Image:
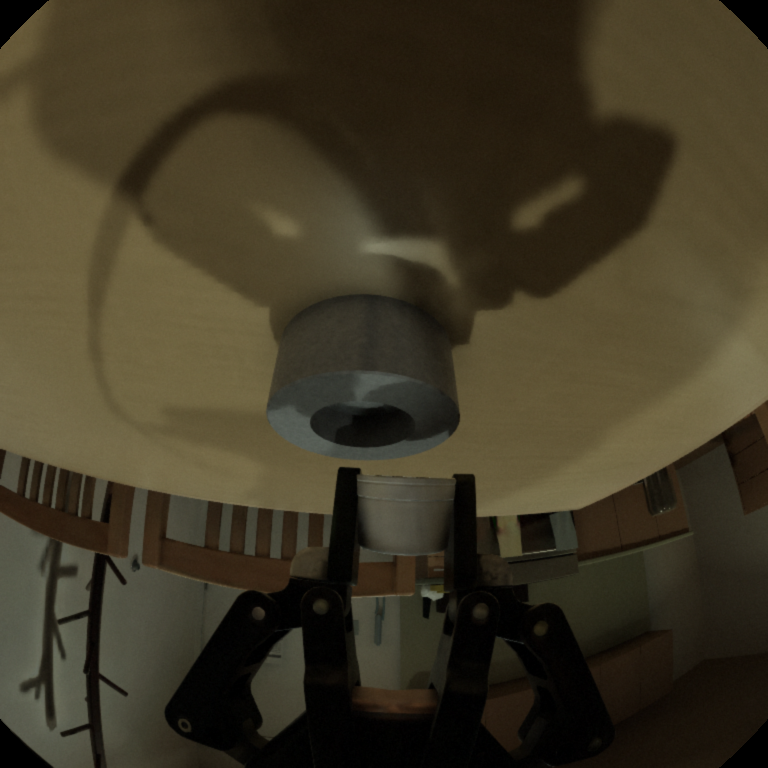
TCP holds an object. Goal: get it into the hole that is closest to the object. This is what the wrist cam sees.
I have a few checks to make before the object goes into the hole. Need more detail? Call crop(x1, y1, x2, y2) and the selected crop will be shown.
crop(230, 350, 590, 710)
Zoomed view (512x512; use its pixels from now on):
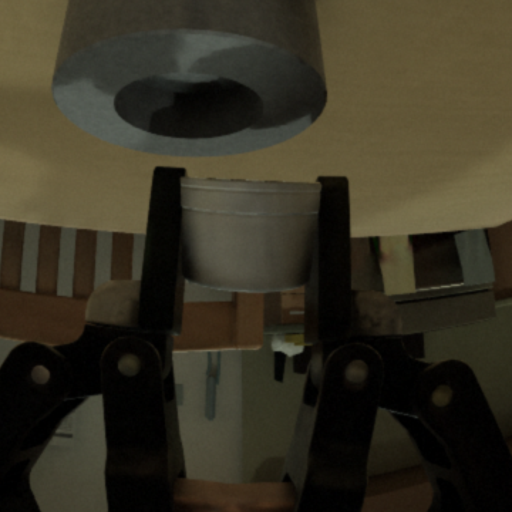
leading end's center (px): (250, 180)
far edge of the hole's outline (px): (192, 138)
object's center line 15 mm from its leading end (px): (247, 244)
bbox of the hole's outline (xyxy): [113, 72, 263, 138]
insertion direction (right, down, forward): [0.00, -0.84, 0.54]
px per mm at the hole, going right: 4.2
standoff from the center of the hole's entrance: 16.9 mm
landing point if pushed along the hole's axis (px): (249, 114)
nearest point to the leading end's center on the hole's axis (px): (186, 177)
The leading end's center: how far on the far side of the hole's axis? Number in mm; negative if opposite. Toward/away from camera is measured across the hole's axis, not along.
+2.3
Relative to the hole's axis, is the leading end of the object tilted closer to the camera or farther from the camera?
closer
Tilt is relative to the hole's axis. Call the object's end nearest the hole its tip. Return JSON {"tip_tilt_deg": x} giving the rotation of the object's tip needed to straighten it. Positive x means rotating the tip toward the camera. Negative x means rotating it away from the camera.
{"tip_tilt_deg": -18}
